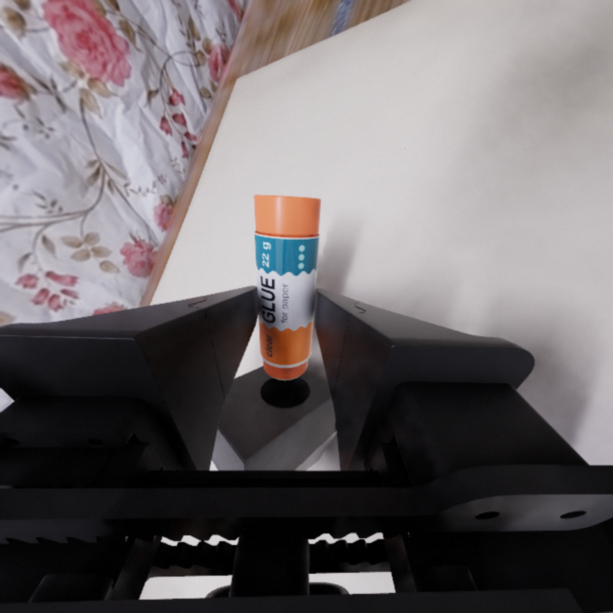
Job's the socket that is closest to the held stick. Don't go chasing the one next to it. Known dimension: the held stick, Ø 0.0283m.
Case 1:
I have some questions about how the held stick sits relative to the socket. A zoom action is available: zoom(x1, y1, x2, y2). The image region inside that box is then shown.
zoom(130, 170, 460, 500)
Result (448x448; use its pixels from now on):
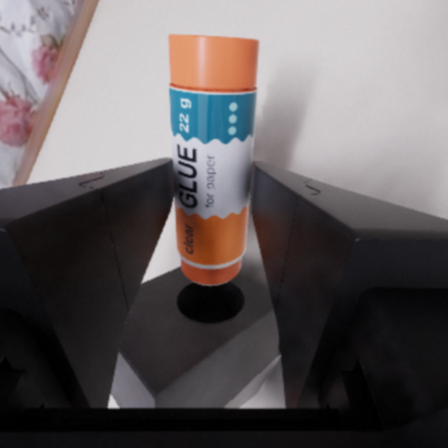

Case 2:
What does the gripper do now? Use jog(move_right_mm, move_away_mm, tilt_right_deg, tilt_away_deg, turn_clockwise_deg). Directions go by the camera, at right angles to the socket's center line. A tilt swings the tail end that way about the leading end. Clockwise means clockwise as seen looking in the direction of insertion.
jog(0.2, -2.0, 0, 8, 0)
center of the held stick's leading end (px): (211, 267)
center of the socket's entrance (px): (211, 298)
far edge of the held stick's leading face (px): (211, 250)
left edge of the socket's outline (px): (177, 299)
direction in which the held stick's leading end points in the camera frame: [-0.05, 0.90, 0.43]
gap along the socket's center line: 14 mm
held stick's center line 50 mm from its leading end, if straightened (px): (213, 153)
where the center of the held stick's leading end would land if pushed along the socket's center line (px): (210, 295)
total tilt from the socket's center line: 8°
